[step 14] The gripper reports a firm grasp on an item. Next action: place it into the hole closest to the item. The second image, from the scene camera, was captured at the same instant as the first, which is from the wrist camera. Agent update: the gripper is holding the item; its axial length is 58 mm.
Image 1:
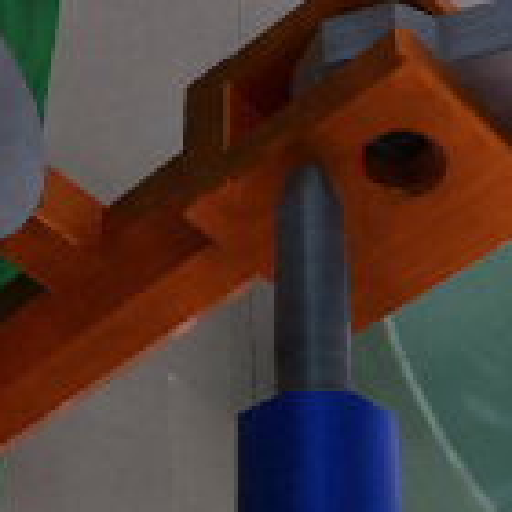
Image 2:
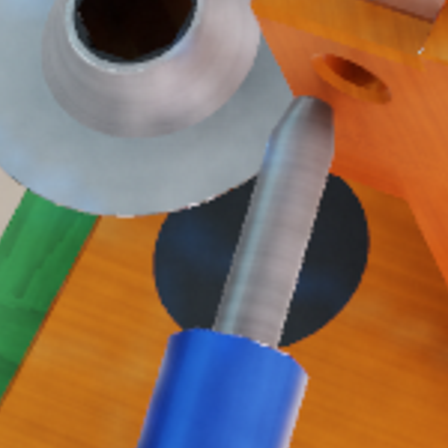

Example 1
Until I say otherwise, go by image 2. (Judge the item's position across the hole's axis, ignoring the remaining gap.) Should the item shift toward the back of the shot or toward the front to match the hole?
Toward the front

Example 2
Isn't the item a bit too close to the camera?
No

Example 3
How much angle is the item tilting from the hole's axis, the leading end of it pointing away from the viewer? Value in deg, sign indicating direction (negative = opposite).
-3.2

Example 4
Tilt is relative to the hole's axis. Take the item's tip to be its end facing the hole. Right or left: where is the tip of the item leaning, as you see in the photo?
left

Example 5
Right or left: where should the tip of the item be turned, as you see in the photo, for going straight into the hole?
right

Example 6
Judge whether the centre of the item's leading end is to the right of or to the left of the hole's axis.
left
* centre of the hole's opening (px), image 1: (399,164)
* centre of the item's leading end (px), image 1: (307,176)
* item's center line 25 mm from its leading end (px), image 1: (314,434)
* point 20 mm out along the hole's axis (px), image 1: (417,337)
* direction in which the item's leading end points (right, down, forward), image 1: [0.01, -0.88, 0.48]
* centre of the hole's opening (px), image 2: (351,77)
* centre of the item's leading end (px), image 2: (314,101)
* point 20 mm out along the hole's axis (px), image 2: (255,267)
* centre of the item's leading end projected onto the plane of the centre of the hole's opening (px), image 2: (319,92)
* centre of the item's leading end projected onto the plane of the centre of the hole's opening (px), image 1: (307,169)

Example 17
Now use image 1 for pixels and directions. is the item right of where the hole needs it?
no

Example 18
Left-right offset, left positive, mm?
8 mm
